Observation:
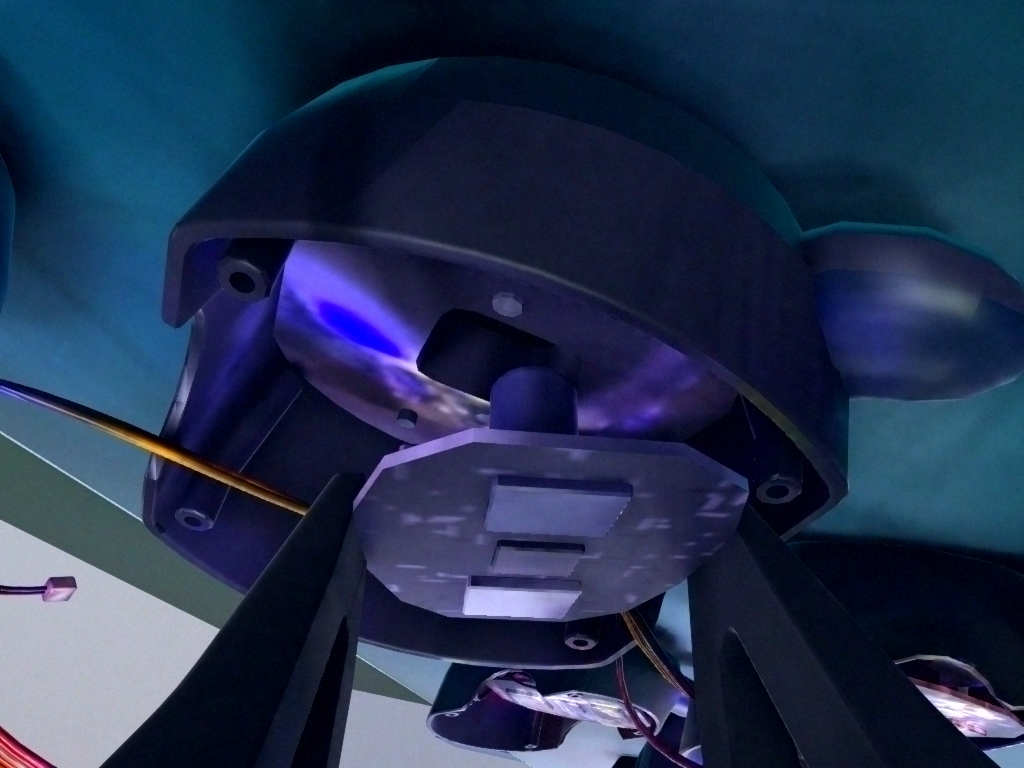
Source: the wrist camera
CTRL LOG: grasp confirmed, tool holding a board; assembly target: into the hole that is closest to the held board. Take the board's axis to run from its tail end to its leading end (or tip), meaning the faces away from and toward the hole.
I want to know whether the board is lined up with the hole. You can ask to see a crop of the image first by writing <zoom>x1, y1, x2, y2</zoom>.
<zoom>300, 190, 730, 620</zoom>
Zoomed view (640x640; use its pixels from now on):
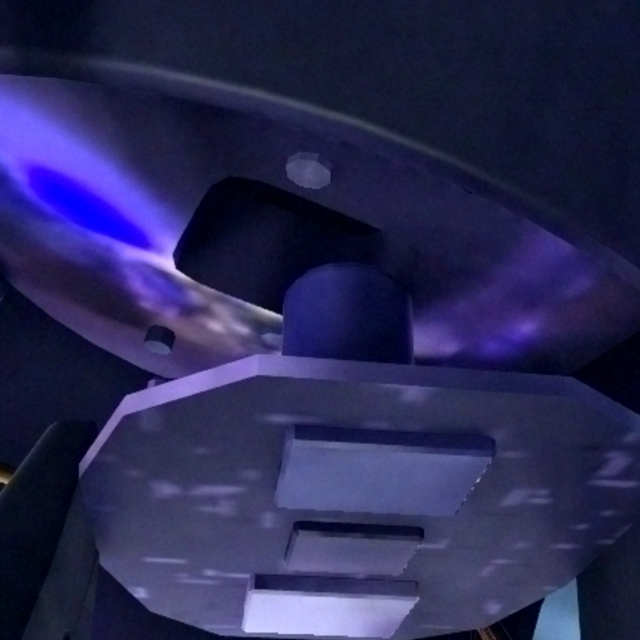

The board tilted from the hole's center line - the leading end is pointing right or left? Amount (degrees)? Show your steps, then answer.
Leading end at (347, 289)
20 mm back along its center line: (346, 494)
If it were straight, that would be at (301, 488)
The difference has a component of 45.1 px right
At about 11.86 px/mm, that's 45.1 / 11.86 = 3.8 mm
Its tail end leans asin(3.8 / 20) = 11° that way, so its leading end points left
Answer: Left, 11 deg

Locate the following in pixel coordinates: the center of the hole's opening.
(292, 262)

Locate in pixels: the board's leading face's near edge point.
(357, 255)

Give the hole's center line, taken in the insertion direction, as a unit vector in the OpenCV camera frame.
[0.21, -0.84, 0.50]

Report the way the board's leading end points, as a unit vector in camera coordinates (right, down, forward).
[0.02, -0.86, 0.51]

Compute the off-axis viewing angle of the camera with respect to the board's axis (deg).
60 deg

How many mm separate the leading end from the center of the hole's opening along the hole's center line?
1.8 mm

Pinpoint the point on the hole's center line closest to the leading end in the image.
(288, 278)
